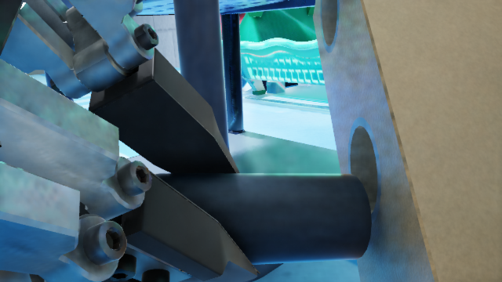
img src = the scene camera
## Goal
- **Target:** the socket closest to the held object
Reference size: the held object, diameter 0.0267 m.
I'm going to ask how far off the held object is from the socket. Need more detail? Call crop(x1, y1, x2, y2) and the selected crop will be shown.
crop(170, 12, 440, 282)
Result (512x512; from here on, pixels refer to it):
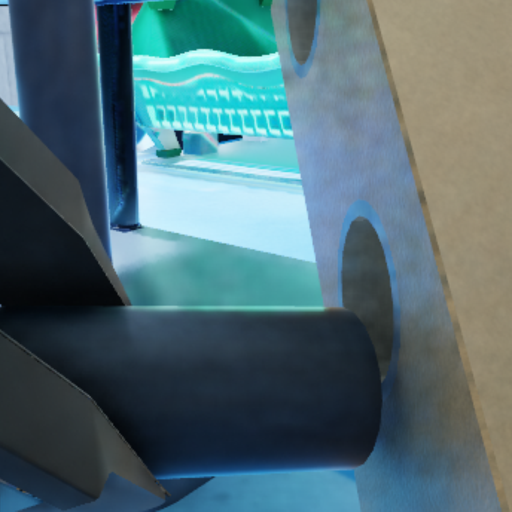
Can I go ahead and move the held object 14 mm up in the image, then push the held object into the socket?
Not yet. Tilt the held object's back end 3 deg down in the image and 12 deg away from the camera, pivoting on its leading end. Then make that move, and slide it straight in.
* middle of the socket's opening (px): (364, 300)
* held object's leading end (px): (341, 386)
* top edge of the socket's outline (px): (356, 217)
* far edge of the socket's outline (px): (342, 306)
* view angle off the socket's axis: 74 deg
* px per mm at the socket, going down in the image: 5.8
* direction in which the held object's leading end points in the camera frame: [0.98, 0.02, 0.21]
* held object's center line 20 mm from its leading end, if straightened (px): (223, 393)
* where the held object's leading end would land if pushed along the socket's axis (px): (374, 384)
